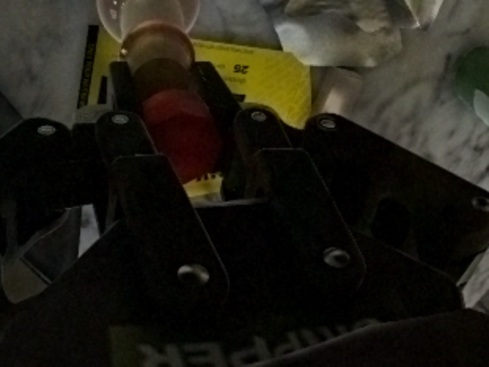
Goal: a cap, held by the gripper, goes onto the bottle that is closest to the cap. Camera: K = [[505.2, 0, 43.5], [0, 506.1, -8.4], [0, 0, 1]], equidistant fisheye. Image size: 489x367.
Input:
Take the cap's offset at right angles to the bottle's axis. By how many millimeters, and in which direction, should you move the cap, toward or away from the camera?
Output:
9 mm toward the camera

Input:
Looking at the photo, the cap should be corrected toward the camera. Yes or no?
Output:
Yes

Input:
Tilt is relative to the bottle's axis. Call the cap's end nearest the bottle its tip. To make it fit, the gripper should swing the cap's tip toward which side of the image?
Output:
Right

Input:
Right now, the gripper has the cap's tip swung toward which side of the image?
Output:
Left

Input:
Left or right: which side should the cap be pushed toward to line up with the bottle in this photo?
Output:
left
